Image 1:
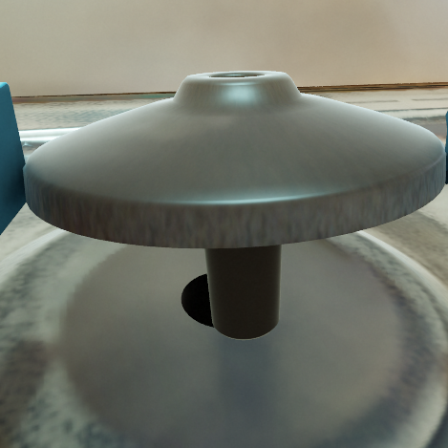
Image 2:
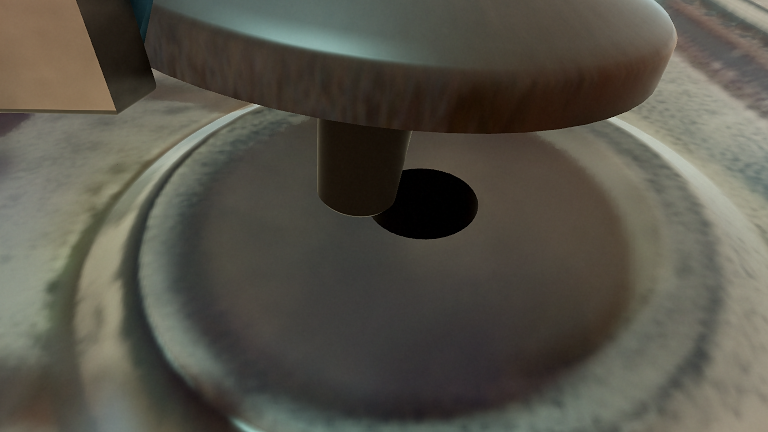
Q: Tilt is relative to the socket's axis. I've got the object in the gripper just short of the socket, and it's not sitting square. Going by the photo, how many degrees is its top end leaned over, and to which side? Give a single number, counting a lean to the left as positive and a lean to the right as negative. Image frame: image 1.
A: 7°
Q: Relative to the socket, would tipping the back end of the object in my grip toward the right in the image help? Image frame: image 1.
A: Yes
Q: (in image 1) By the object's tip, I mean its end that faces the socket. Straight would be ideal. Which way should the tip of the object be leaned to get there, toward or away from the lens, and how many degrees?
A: Away from the lens, 7°
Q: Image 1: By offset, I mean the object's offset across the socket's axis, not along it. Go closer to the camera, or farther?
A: Farther.
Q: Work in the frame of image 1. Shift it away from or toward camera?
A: Away
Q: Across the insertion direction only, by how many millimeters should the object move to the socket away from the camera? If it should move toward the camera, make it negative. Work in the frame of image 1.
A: +11.6 mm
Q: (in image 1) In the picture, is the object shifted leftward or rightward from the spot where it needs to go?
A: It's shifted rightward.
